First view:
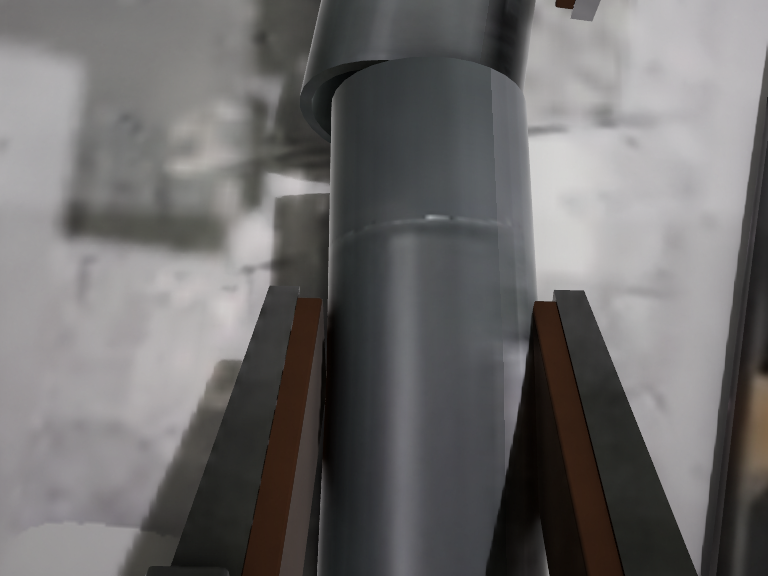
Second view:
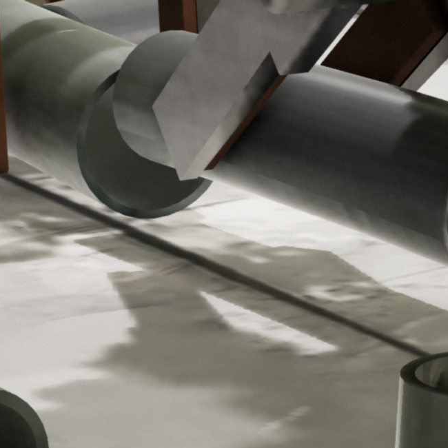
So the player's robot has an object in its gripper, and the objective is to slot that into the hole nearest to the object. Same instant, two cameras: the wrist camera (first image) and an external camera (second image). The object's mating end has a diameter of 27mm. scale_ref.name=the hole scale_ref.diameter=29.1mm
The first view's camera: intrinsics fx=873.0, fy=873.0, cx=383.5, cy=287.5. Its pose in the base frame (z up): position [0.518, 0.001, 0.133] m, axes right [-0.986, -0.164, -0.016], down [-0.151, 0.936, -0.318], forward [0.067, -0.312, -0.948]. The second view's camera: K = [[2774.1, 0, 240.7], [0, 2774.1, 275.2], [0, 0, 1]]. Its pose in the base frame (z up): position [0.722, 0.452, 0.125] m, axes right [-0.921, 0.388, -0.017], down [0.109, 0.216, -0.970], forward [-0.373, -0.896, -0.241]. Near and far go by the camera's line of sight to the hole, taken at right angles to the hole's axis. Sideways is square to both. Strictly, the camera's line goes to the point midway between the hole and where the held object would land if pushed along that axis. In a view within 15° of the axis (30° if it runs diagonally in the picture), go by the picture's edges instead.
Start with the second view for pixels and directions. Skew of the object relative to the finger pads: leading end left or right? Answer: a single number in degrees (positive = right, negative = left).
0
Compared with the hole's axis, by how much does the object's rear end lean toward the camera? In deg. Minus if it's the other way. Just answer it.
-7
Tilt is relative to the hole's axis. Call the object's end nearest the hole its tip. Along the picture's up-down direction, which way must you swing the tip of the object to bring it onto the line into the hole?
Upward
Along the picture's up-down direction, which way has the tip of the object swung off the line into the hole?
Downward
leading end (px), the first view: (428, 110)
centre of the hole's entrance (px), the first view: (408, 120)
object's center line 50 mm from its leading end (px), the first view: (423, 476)
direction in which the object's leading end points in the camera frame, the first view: [0.03, -0.95, 0.31]
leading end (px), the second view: (171, 96)
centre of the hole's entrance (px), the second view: (152, 138)
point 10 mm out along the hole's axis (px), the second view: (170, 148)
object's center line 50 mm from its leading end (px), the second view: (303, 138)
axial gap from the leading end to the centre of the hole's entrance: 2.8 mm
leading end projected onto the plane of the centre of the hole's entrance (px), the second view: (166, 94)
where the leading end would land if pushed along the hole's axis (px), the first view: (431, 92)
